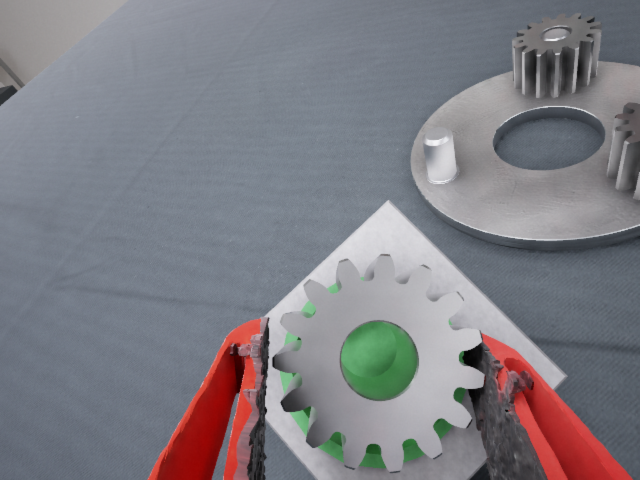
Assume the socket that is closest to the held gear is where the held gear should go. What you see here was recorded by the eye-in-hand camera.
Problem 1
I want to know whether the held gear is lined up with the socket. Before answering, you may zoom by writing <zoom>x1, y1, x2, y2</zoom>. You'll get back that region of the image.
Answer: <zoom>230, 110, 600, 480</zoom>
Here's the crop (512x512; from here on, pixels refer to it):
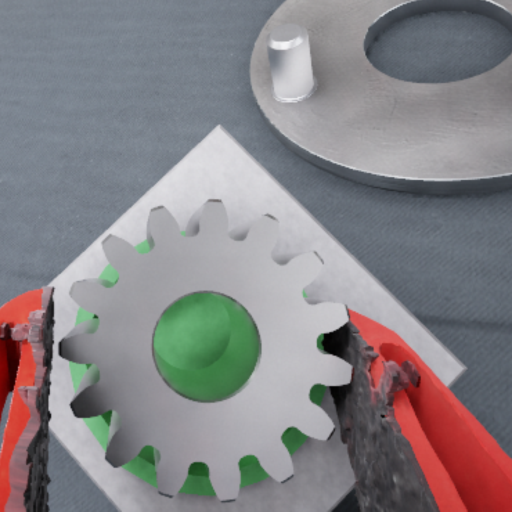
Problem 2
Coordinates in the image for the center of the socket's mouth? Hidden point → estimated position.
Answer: (197, 357)
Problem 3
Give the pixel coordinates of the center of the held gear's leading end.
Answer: (190, 328)
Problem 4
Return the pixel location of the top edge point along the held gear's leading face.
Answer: (188, 213)
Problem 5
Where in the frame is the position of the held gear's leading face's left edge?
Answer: (75, 328)
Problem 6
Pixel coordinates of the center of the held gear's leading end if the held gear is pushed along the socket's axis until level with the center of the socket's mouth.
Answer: (187, 325)
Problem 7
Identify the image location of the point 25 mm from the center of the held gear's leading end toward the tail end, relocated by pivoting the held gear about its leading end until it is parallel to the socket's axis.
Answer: (201, 340)
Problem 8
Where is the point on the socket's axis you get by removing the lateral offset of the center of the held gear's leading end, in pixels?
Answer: (200, 363)
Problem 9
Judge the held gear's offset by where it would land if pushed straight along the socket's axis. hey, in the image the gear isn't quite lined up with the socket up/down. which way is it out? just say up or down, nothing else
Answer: up
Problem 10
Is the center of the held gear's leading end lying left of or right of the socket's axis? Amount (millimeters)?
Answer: left, 1.8 mm
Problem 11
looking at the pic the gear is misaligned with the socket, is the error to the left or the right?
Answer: to the left
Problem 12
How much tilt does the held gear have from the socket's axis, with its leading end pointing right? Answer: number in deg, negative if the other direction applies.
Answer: -1
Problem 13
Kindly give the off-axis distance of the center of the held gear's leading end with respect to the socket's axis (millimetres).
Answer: 6.5 mm
